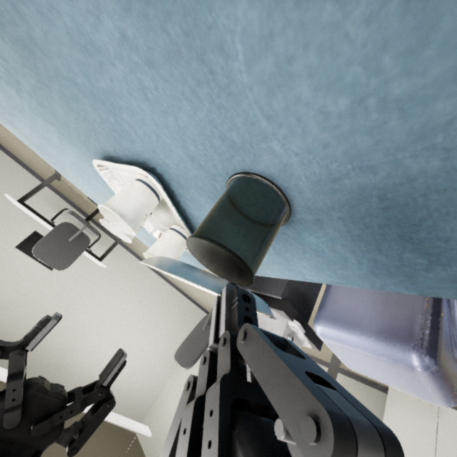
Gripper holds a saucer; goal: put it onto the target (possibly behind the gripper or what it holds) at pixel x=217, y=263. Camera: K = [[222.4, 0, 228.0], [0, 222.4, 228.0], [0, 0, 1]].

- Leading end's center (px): [212, 277]
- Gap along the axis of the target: 18.8 mm
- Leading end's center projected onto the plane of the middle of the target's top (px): [221, 262]

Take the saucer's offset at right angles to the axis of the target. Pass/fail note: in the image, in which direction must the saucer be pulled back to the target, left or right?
Left

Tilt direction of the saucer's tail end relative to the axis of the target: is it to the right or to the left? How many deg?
10 deg right

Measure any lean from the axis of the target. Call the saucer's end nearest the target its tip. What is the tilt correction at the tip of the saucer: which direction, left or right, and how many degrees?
Right, 10°

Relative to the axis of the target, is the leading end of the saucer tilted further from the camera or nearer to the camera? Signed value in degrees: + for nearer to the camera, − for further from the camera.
10

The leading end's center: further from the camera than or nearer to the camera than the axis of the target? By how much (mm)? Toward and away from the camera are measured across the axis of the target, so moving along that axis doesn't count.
Hard to tell from this view: probably between 19.0 mm nearer and 4.0 mm nearer. A closer look or another angle would help.
